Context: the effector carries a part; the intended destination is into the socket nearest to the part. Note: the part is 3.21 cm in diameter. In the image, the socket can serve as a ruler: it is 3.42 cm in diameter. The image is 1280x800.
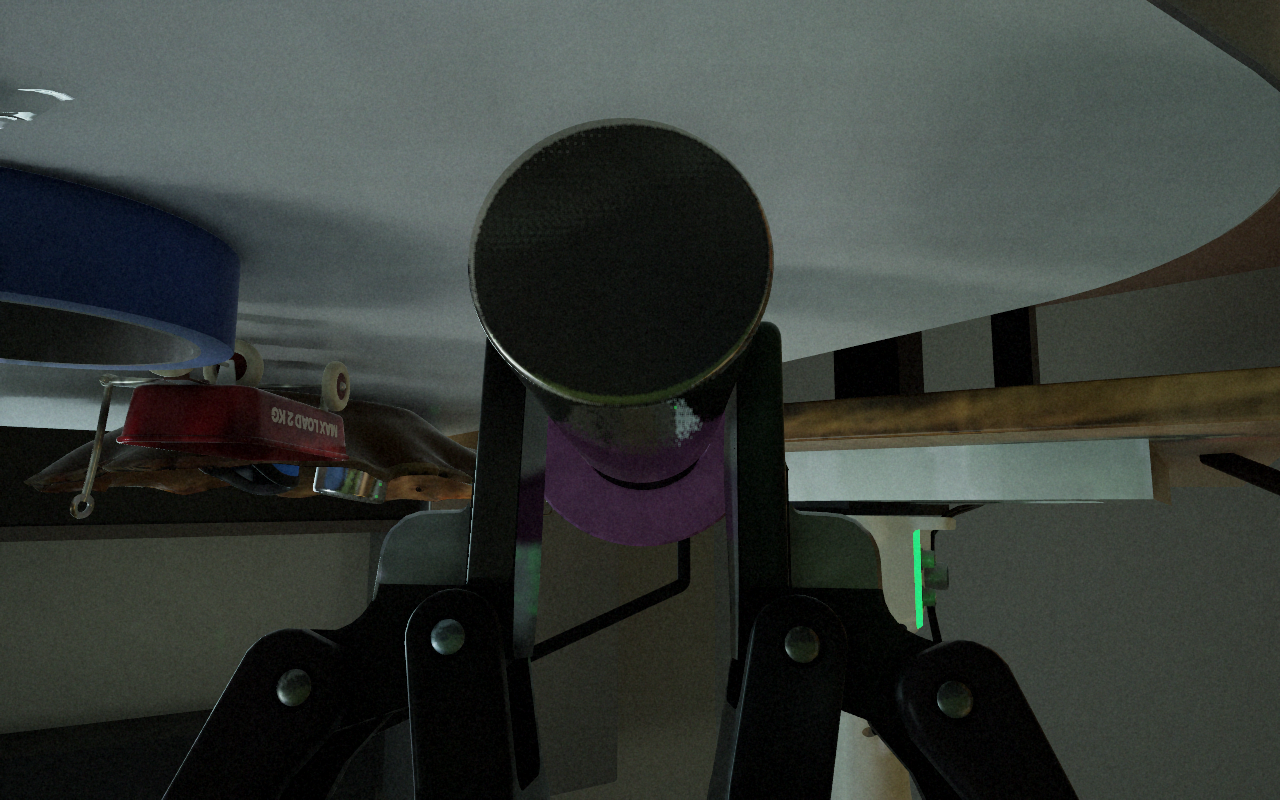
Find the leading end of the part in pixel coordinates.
x=641, y=404
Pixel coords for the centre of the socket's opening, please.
x=643, y=418
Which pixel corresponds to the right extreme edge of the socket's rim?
x=714, y=418
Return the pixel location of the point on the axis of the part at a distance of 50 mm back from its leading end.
x=631, y=337
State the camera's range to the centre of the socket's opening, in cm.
19.4 cm
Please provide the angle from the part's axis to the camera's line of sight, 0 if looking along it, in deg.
11 degrees
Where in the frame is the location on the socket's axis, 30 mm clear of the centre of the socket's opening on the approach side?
x=642, y=401
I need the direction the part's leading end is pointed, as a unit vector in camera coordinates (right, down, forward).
[0.03, 0.19, 0.98]
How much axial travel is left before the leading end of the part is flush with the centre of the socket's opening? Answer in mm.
Hard to tell when looking along the axis: about 19 to 39 mm. A side view would help.
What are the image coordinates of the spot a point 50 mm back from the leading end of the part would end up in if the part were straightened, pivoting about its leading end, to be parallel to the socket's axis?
x=638, y=356
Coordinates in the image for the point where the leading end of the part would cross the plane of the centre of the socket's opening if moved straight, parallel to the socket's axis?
x=642, y=421
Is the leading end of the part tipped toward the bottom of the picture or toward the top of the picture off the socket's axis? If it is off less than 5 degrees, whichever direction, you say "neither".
neither
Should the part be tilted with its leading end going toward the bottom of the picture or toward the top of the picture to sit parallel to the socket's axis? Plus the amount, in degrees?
up, 3 degrees
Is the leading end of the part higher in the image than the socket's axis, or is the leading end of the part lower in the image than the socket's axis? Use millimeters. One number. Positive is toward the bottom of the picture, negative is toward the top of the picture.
1
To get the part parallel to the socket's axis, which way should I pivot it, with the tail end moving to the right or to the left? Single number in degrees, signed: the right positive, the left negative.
1
